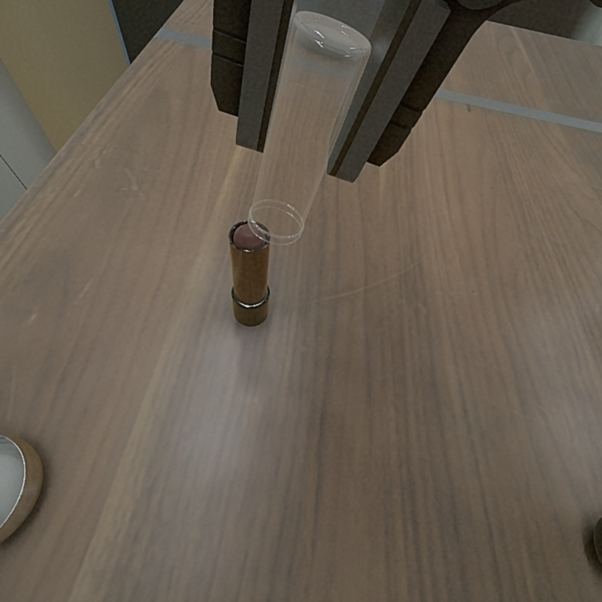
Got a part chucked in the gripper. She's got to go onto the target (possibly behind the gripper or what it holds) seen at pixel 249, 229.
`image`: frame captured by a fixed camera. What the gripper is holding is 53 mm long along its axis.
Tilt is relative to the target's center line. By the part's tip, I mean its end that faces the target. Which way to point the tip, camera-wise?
Away from the camera.

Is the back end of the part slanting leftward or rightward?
It slants rightward.

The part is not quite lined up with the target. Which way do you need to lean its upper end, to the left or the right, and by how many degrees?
To the left, 10°

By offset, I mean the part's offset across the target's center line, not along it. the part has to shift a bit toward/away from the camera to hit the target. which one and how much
away, 4.8 mm

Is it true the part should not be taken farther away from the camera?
No

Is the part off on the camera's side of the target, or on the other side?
the camera's side

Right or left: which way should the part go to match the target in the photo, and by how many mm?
Left, 8.7 mm

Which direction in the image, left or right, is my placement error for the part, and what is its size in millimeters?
Right, 8.7 mm

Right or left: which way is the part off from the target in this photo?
It's off to the right.
